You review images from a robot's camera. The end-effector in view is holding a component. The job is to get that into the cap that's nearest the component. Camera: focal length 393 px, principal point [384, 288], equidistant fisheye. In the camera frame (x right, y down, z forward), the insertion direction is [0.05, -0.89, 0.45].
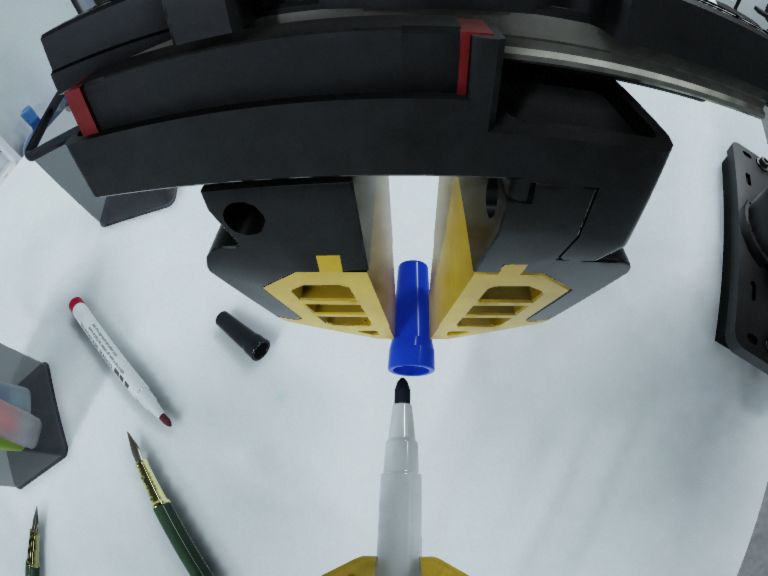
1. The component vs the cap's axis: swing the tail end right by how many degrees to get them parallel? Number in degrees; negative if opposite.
-1

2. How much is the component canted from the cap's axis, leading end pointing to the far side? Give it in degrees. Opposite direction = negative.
9

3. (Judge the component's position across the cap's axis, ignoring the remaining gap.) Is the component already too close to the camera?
No

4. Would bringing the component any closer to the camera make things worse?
No
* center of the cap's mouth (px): [411, 371]
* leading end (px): [402, 378]
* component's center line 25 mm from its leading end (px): [401, 460]
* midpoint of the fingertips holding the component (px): [398, 564]
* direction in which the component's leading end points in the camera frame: [0.03, -0.82, 0.57]
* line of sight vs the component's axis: 68 degrees
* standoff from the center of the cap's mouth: 1.7 mm
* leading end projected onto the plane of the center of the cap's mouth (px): [402, 372]
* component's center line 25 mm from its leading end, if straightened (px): [399, 461]
